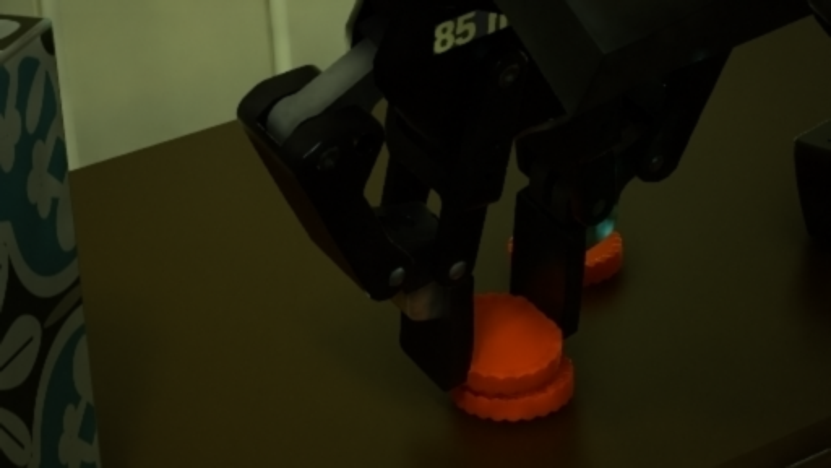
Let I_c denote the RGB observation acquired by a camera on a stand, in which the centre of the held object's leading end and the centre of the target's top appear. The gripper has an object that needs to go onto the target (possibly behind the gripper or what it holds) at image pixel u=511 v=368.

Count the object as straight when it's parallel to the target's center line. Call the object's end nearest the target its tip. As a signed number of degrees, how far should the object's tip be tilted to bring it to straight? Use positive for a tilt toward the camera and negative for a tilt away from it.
+14°

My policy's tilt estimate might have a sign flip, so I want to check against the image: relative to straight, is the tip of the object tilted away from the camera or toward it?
The tip is tilted away from the camera.

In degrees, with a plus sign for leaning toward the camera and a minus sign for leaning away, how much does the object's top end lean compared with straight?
+14°

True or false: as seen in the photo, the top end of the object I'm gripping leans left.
False

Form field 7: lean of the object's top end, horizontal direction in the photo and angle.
Right, 6°

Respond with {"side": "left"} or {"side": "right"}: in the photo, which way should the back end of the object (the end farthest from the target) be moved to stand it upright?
{"side": "left"}

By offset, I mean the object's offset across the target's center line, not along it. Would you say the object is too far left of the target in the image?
Yes

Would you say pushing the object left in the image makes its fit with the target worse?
Yes
